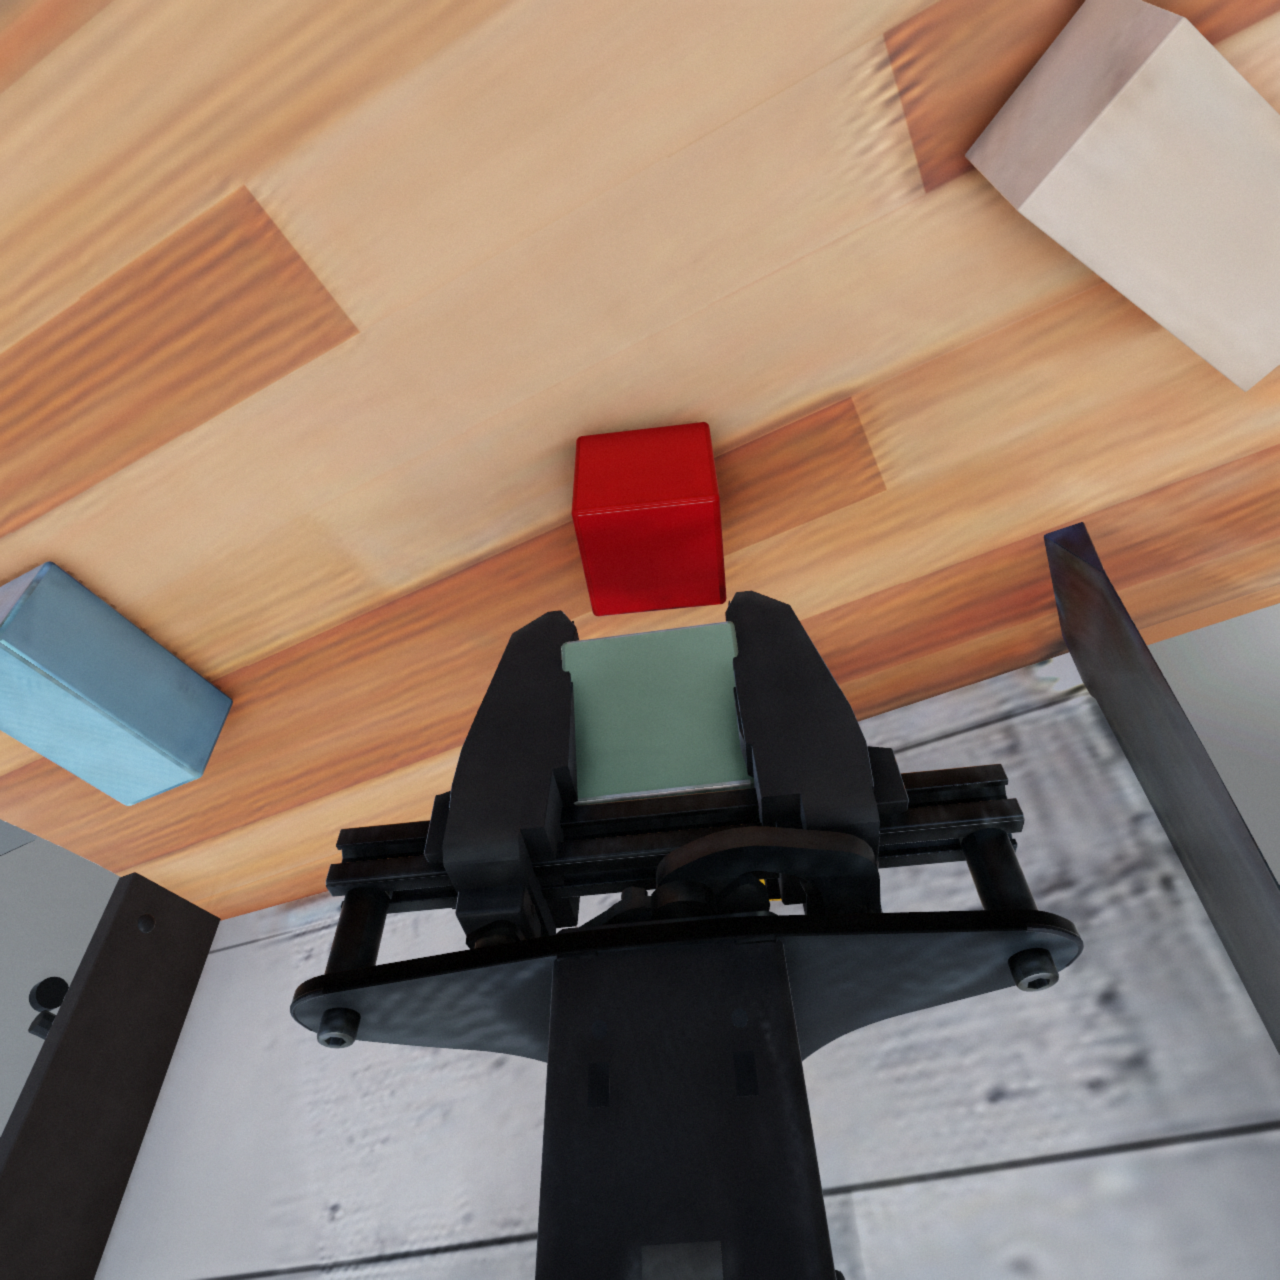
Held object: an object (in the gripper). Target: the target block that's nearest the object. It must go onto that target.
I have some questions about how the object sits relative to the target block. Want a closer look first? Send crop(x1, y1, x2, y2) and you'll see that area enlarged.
crop(360, 470, 800, 910)
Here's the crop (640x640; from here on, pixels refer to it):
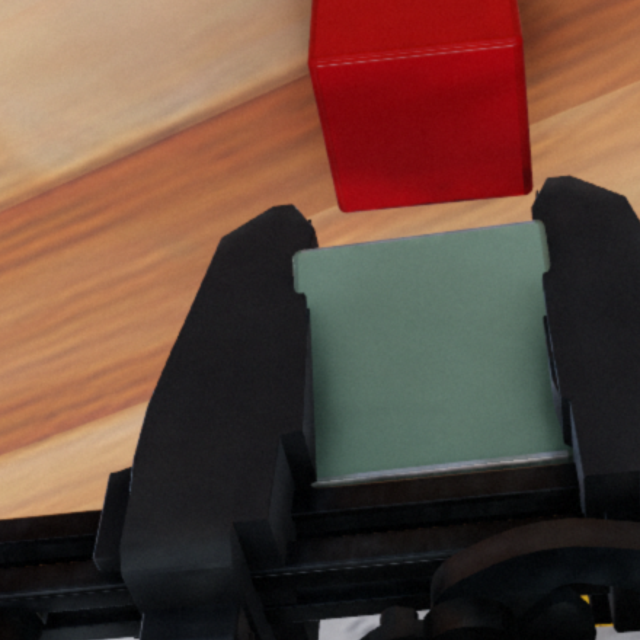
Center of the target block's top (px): [425, 134]
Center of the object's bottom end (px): [431, 287]
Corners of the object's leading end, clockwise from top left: [291, 249], [543, 216], [551, 320], [337, 346]
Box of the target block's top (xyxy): [305, 38, 535, 218]
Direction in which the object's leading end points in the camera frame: [-0.07, -0.88, 0.47]
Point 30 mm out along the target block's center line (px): [433, 283]
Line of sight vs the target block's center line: 39°
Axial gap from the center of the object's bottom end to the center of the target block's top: 33 mm
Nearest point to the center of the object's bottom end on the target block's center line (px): [433, 298]
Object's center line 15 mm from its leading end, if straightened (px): [435, 380]
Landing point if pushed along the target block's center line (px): [423, 123]
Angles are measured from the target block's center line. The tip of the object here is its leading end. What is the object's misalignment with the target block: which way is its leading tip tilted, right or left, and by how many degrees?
Left, 2 degrees
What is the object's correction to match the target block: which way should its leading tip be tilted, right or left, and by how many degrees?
Right, 2 degrees
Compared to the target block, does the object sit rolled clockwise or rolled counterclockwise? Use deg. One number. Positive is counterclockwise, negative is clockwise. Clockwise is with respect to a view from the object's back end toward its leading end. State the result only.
+2
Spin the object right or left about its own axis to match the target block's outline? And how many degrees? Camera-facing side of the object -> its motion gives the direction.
Right, 2°
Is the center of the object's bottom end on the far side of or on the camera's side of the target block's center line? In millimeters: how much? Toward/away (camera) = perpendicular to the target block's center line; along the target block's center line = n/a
Camera's side, 2 mm
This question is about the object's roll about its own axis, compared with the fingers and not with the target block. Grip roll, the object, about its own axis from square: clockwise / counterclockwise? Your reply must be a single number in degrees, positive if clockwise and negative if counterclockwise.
-1
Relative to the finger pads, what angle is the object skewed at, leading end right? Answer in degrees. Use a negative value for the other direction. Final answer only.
0
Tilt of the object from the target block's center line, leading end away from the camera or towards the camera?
Towards
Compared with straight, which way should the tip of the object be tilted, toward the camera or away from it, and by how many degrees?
Away from the camera, 18°
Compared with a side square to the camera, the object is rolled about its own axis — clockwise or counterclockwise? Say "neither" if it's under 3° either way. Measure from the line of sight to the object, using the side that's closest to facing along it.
Counterclockwise
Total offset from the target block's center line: 2 mm
